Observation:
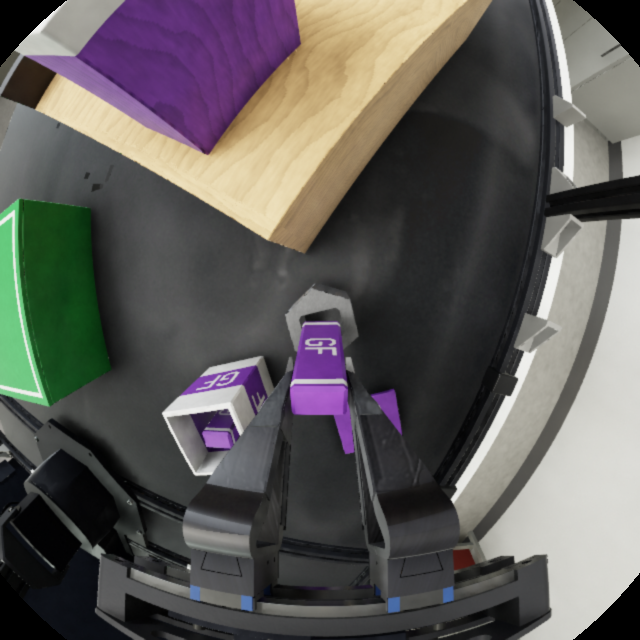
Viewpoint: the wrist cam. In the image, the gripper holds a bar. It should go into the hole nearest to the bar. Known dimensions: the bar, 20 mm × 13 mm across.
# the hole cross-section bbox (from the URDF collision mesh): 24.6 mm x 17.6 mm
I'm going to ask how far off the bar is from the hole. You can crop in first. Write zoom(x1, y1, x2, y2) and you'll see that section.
zoom(250, 280, 370, 400)
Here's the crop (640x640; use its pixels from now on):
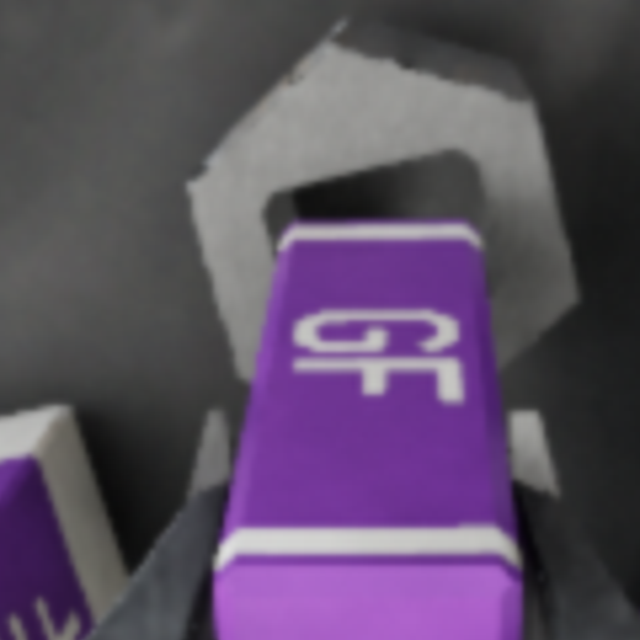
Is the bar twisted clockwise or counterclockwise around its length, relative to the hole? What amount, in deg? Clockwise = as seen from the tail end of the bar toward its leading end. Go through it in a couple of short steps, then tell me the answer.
Across its leading end, its midline runs from (285, 275) to (478, 273)
Matched to the hole, that would run from (288, 295) to (476, 252)
So it's rolled about 13° clockwise
So: 13 deg clockwise
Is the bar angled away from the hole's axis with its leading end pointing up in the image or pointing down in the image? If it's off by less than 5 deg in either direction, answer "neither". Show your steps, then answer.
Leading end at (381, 274)
50 mm back along its center line: (372, 543)
If it were straight, that would be at (364, 444)
The difference has a component of 101.7 px down in the image
At about 12.74 px/mm, that's 101.7 / 12.74 = 8.0 mm
Its tail end leans asin(8.0 / 50) = 9° that way, so its leading end points up in the image
So: Up
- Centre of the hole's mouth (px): (383, 245)
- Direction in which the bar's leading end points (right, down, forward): [0.02, -0.36, 0.93]
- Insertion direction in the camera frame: [0.03, -0.20, 0.98]
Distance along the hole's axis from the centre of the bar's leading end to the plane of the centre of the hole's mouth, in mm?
Unclear from nearly end-on: roughly 0 to 17 mm. A look from the side would help.
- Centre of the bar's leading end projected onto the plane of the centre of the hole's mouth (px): (384, 247)
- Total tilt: 9 deg
